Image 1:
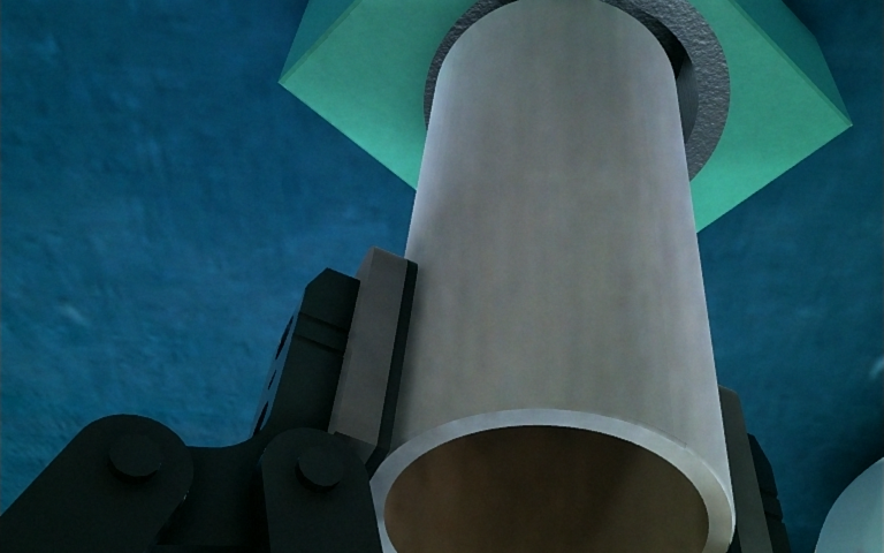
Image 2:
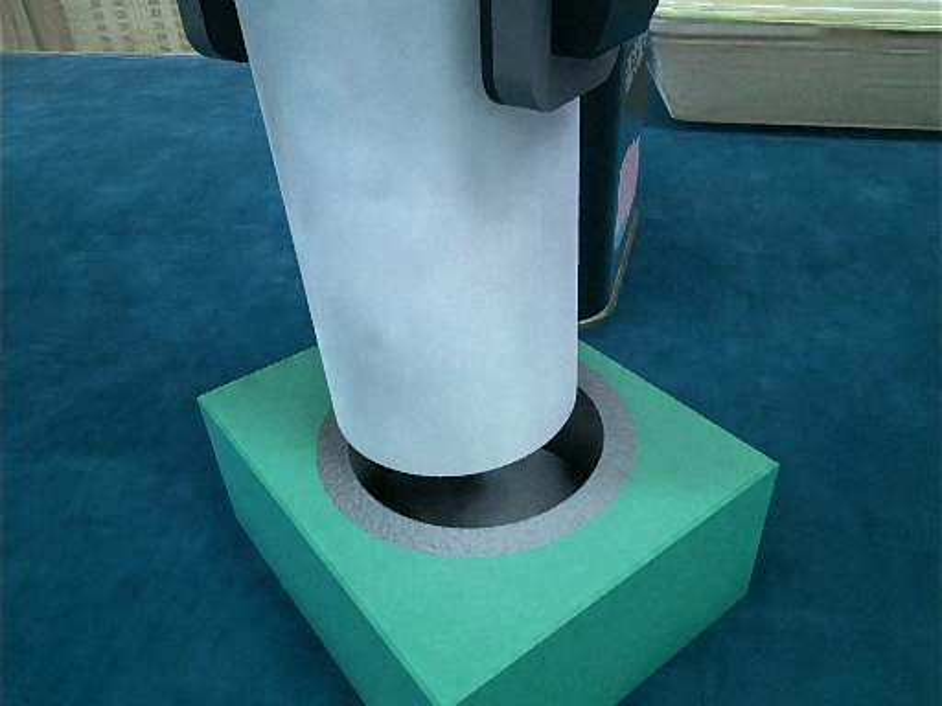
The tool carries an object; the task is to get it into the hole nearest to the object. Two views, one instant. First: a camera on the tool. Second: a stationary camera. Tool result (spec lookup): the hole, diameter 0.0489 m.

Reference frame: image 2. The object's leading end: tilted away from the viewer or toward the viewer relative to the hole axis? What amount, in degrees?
1° away
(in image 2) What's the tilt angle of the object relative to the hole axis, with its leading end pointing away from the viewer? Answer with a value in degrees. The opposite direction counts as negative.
1
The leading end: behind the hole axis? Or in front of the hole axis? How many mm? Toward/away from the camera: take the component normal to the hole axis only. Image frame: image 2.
5.6 mm behind
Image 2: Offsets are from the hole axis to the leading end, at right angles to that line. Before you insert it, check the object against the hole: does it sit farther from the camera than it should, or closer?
Farther
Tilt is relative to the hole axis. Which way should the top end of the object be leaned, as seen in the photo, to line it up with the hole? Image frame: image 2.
Right
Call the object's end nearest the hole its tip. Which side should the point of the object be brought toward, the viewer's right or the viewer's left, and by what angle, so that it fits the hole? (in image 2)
The viewer's left, 2°
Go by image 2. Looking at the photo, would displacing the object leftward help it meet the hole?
No
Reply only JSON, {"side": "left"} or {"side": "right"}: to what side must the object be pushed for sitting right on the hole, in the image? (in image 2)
{"side": "right"}
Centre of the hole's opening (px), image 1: [574, 110]
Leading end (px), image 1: [553, 105]
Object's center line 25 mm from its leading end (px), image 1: [551, 183]
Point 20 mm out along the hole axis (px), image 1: [577, 166]
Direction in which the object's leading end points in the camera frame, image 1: [0.09, -0.67, 0.74]
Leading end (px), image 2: [455, 387]
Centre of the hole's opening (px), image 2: [475, 430]
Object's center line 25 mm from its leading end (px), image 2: [442, 277]
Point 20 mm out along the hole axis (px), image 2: [470, 346]
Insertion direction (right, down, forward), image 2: [0.05, 0.81, 0.59]
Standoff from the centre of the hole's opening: 6.4 mm
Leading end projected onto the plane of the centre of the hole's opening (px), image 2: [457, 413]
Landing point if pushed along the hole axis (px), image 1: [553, 88]
